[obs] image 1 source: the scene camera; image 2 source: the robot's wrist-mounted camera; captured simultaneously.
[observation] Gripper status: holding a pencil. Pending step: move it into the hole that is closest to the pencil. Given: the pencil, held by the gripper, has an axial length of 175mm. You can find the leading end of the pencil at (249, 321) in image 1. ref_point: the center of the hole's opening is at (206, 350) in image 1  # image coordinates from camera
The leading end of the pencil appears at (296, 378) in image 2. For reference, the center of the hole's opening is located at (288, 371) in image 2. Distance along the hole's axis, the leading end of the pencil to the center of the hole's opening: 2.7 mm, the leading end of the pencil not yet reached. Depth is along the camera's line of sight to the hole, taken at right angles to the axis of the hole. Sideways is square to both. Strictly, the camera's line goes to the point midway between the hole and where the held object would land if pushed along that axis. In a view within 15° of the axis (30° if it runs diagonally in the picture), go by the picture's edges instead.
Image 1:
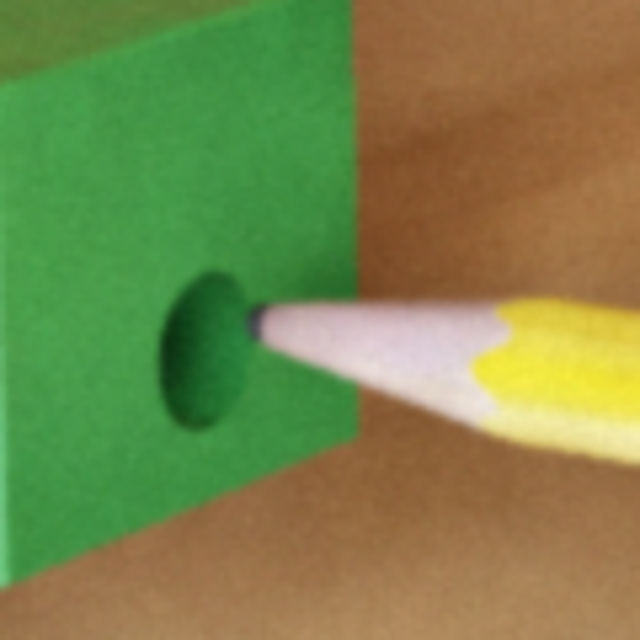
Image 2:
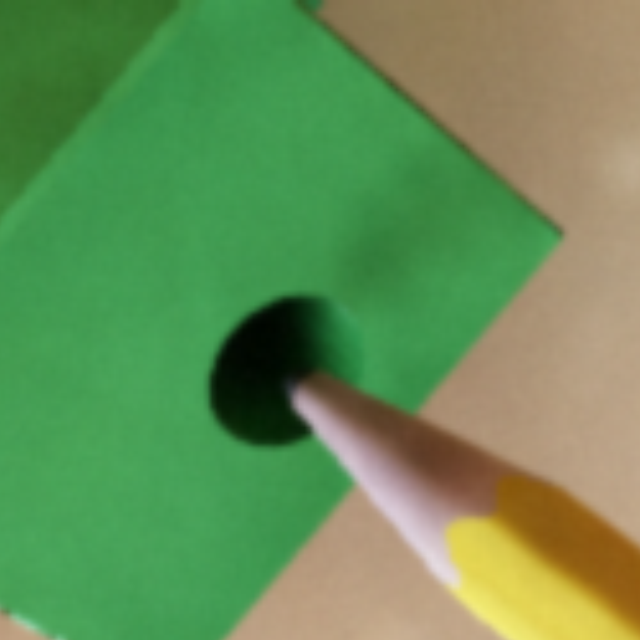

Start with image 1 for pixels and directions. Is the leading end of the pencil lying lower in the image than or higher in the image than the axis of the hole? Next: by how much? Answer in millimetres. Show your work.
Leading end at (249, 321), hole at (206, 350)
Gap along the axis ≈ 2.7 mm
Pushed straight in, it lands at (208, 312)
Its miss has a component of 37.7 px up in the image
Scale that way ≈ 18.9 px/mm
Offset = 37.7 / 18.9 = 2.0 mm
Final answer: higher, 2.0 mm
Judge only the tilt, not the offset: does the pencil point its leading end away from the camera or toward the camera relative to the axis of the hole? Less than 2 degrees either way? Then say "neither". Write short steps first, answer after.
If it were straight, the pencil would be seen about 54° from end-on
It's seen about 58° from end-on
Its rear end leans 58 - 54 = 4° away from the camera, so its leading end points toward the camera
Final answer: toward
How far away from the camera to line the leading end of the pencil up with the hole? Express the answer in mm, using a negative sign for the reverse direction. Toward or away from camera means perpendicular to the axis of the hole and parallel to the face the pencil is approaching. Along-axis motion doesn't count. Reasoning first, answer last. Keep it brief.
Image 1: leading end at (249, 321), hole at (206, 350)
Image 2: leading end at (296, 378), hole at (288, 371)
Let g be the gap along the axis, d the offset away from image 1's camera, and s the offset downward in image 1
s ≈ -2.0 mm
In image 1 it looks 1.9 mm out along the axis: 0.81 g + 0.59 d = 1.9
In image 2 it looks 0.0 mm across the axis (down is positive): -0.97 d + 0.26 s = 0.0
Solving: g = 2.7 mm, d = -0.5 mm
Final answer: 0.5
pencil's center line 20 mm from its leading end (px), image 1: (577, 384)
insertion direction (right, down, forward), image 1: [-0.78, -0.17, 0.59]
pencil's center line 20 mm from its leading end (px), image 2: (563, 589)
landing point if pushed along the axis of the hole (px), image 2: (265, 348)
